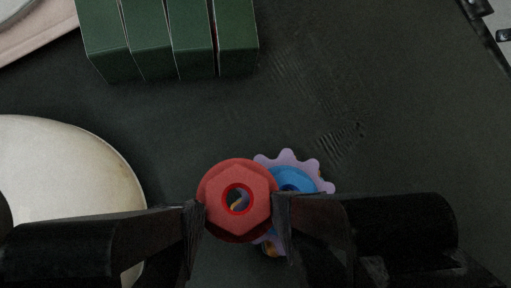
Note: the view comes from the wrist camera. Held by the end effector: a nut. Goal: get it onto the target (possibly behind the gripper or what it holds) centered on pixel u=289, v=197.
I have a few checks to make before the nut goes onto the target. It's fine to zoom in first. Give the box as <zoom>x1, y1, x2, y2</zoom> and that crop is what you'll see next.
<zoom>60, 8, 340, 288</zoom>
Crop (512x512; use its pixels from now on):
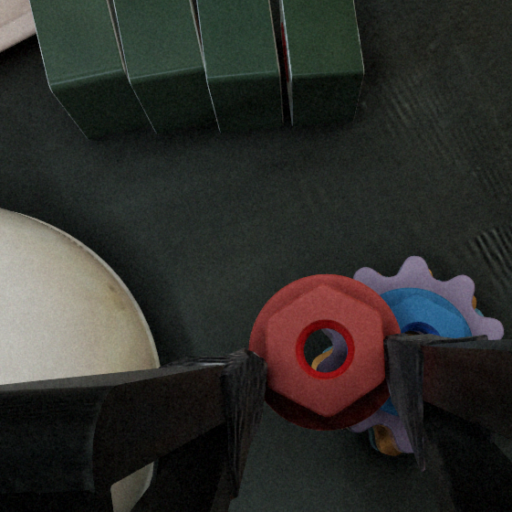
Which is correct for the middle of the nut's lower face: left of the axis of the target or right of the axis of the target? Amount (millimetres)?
Left, 23.9 mm
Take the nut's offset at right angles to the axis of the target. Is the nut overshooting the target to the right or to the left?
left
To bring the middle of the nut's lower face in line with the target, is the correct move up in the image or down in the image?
Up
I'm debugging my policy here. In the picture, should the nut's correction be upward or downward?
Upward
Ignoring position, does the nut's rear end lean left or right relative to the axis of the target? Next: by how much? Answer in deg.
Left, 3°
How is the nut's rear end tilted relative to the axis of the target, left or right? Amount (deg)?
Left, 3°
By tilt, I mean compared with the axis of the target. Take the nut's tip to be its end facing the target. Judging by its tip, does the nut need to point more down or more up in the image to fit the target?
down
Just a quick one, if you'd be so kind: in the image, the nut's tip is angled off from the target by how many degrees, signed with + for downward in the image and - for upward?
-4°
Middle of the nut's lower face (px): (326, 350)
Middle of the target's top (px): (419, 346)
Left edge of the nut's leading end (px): (249, 350)
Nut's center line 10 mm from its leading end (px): (325, 349)
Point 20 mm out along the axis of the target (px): (435, 337)
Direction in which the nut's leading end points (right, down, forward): [-0.03, 0.17, 0.98]
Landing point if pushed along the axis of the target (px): (323, 356)
